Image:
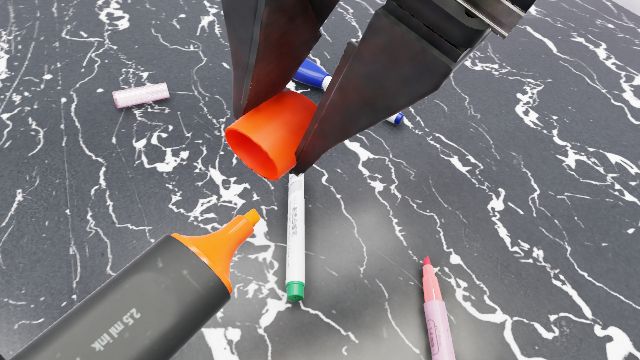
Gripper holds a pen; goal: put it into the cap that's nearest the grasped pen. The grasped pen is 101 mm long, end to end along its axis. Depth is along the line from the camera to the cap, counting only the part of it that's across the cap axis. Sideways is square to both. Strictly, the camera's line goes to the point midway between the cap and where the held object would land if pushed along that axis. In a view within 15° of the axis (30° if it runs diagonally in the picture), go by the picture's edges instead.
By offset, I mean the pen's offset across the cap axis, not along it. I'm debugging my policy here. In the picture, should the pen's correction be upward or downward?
Upward

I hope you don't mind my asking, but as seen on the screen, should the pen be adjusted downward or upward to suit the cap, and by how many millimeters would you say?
Upward, 16.8 mm

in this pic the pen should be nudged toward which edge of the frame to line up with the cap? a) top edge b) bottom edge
a

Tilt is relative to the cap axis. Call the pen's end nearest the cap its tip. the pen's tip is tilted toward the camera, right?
no

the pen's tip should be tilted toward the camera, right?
yes

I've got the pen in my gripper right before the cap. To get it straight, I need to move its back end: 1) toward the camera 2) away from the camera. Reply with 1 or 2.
2

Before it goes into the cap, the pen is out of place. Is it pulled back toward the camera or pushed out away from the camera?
Pulled back

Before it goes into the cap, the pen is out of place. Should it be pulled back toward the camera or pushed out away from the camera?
Pushed out
